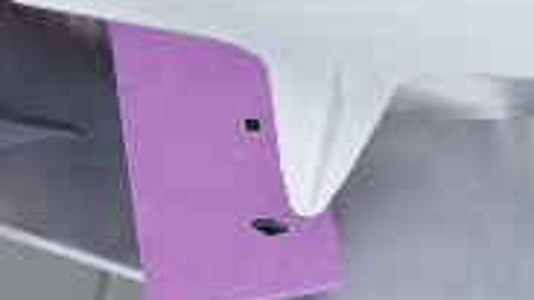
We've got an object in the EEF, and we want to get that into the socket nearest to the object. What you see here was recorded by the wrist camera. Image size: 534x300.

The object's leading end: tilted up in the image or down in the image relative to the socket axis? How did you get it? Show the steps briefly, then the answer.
Leading end at [305, 212]
50 mm back along its center line: [328, 102]
If it were straight, that would be at [323, 134]
The difference has a component of 32.8 px up in the image
At about 8.78 px/mm, that's 32.8 / 8.78 = 3.7 mm
Its back end leans asin(3.7 / 50) = 4° that way, so its leading end points down in the image
Answer: down

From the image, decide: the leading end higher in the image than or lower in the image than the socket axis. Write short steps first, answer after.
Leading end at [305, 212], socket at [270, 226]
Gap along the axis ≈ 23.3 mm
Pushed straight in, it lands at [301, 232]
Its miss has a component of 6.3 px down in the image
Scale that way ≈ 5.05 px/mm
Offset = 6.3 / 5.05 = 1.2 mm
Answer: lower

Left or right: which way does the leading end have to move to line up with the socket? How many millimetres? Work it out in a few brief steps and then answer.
Leading end at [305, 212], socket at [270, 226]
Gap along the axis ≈ 23.3 mm
Pushed straight in, it lands at [301, 232]
Its miss has a component of 31.1 px right
Scale that way ≈ 5.11 px/mm
Offset = 31.1 / 5.11 = 6.1 mm
Answer: 6.1 mm left

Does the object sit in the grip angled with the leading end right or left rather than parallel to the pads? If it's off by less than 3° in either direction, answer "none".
none
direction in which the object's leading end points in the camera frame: [-0.13, 0.33, 0.94]
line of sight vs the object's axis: 14°
